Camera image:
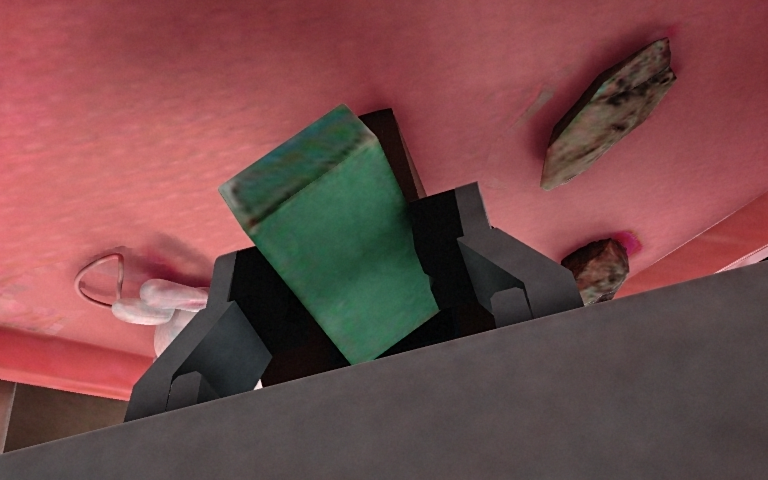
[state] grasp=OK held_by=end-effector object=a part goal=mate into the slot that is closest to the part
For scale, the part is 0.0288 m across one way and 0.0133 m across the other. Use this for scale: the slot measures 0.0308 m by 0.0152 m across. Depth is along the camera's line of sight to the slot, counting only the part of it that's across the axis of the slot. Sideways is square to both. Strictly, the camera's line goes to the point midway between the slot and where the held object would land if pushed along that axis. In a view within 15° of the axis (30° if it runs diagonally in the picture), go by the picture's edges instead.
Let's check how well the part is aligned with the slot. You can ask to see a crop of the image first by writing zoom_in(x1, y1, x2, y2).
zoom_in(240, 80, 600, 440)
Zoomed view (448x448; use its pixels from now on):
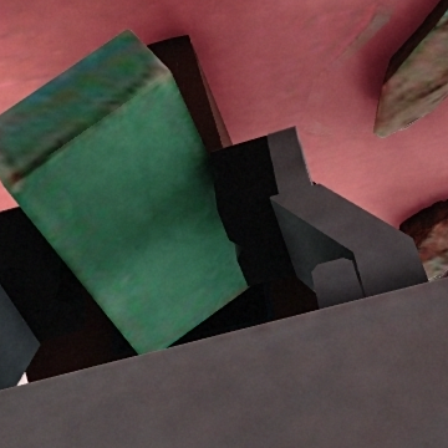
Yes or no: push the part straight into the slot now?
No. Turn the part 27° clockwise, as seen from its back end. Then slide it straight in.
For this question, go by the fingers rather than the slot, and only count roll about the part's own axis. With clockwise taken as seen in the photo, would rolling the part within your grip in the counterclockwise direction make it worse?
Yes
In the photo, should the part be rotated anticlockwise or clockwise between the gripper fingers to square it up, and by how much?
It should be rotated 25° clockwise between the fingers.
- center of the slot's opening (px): [188, 300]
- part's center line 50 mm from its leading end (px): [98, 151]
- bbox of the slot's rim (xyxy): [115, 251, 268, 350]
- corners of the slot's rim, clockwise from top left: [115, 285], [257, 251], [268, 317], [118, 350]
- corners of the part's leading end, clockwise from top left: [114, 317], [228, 235], [264, 278], [145, 364]
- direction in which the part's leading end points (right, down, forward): [0.29, 0.55, 0.79]
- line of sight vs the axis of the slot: 32°
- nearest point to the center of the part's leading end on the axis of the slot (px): [187, 298]
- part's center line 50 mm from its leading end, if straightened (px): [98, 151]
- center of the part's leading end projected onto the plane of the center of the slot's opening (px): [190, 300]
